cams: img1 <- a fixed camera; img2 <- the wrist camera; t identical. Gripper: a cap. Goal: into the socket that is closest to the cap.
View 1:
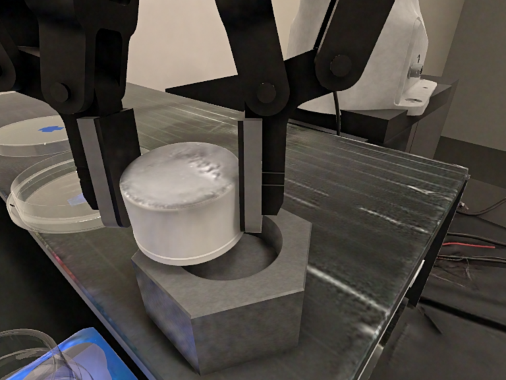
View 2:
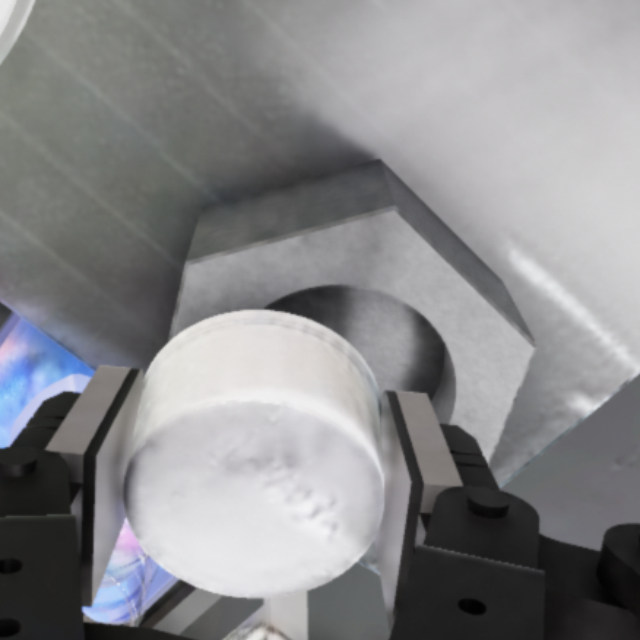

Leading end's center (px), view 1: (192, 221)
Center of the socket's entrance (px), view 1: (228, 238)
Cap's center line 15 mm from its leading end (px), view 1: (186, 189)
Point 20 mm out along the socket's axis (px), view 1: (225, 194)
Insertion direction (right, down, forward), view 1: [0.01, 0.86, 0.51]
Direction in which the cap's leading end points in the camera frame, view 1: [0.01, 0.79, 0.61]
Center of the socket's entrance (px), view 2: (335, 395)
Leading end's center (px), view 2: (260, 413)
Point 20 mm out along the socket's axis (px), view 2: (340, 456)
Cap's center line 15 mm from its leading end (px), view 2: (255, 471)
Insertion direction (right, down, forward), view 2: [0.03, -0.42, 0.90]
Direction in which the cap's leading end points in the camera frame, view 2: [0.04, -0.53, 0.85]
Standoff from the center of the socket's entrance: 7.7 mm
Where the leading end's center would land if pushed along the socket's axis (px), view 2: (261, 392)
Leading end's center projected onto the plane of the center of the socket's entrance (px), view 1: (194, 237)
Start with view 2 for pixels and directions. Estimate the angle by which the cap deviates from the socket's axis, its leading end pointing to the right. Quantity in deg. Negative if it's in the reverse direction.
+1
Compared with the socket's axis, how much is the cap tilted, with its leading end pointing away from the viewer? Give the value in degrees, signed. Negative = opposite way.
-7
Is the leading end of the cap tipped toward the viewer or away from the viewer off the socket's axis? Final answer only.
Toward
